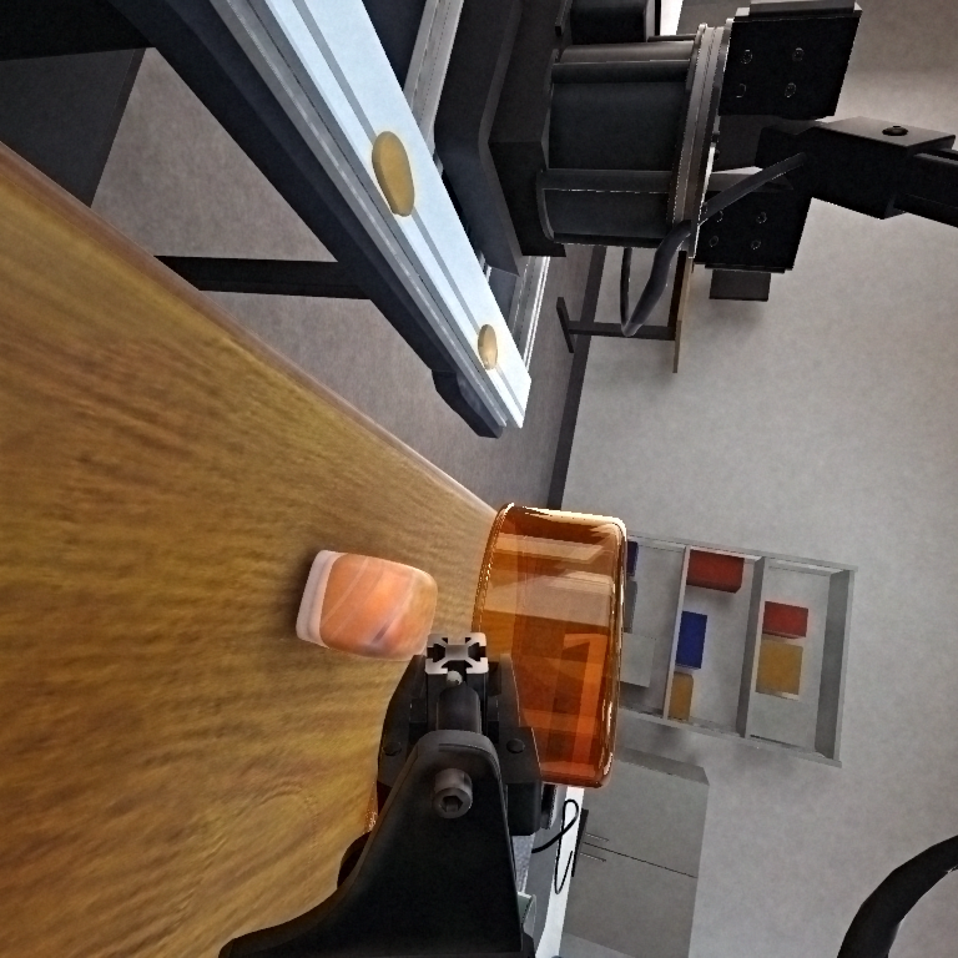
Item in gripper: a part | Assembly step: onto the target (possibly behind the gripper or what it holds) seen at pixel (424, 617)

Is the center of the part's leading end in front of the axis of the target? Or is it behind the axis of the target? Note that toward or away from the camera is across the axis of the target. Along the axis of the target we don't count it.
Behind
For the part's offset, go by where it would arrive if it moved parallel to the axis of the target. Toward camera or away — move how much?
8.8 mm toward the camera.
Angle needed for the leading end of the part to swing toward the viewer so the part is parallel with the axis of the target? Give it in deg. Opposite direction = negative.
-4.2
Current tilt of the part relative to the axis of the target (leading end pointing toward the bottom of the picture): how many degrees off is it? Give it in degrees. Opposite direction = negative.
+5.1
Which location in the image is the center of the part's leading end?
(496,633)
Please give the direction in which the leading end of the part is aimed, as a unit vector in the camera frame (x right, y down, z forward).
[-0.98, -0.07, 0.21]
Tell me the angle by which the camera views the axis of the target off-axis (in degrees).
70.0
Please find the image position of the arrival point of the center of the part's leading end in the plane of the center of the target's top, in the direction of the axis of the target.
(433,619)
